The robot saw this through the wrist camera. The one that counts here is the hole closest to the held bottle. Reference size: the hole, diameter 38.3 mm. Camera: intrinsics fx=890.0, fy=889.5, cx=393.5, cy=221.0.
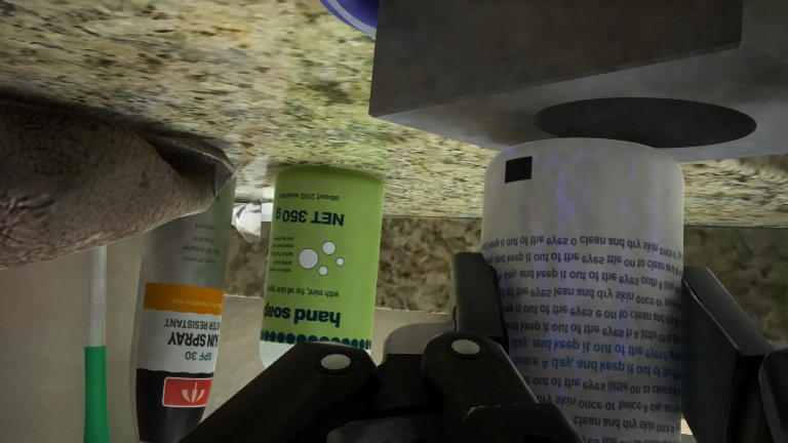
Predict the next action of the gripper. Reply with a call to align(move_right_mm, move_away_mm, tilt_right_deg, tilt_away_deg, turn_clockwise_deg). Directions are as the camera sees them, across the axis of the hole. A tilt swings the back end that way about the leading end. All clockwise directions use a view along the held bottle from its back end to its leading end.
align(10.1, -12.7, -2, 4, 0)
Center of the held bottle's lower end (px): x=582, y=160
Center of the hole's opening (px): x=640, y=125
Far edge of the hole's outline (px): x=636, y=147
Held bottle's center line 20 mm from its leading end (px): x=579, y=261
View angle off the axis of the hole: 76.7°
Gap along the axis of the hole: 4.3 mm
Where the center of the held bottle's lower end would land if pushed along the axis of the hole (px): x=584, y=138
